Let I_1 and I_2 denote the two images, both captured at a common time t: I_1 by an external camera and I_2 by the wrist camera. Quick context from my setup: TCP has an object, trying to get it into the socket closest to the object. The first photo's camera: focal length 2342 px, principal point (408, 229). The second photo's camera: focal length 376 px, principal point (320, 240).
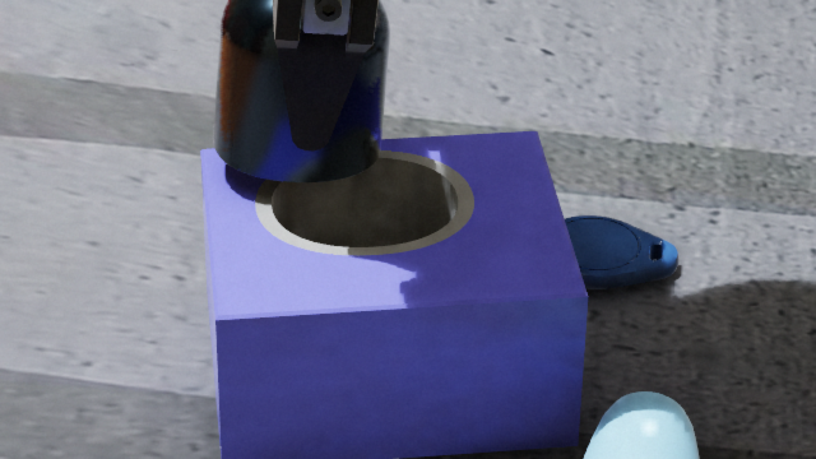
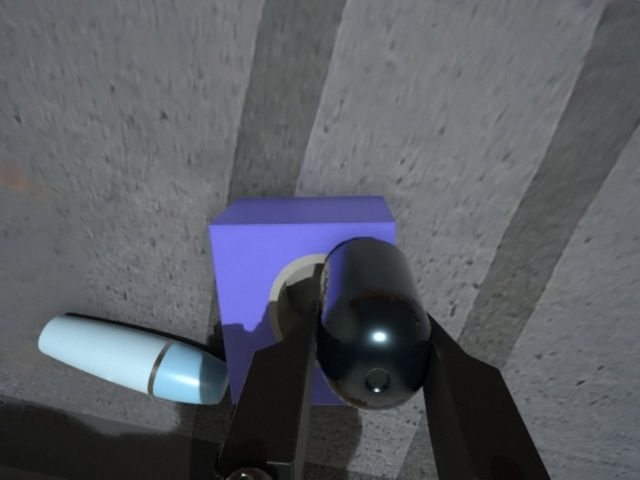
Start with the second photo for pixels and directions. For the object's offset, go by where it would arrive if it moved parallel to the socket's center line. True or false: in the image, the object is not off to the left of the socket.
True

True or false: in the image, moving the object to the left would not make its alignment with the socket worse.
True

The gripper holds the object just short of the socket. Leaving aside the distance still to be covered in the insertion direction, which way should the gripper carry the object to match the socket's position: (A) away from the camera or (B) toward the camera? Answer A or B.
A

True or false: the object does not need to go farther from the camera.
False

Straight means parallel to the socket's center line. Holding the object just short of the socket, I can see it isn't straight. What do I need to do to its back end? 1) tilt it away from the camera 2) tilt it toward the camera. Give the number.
2
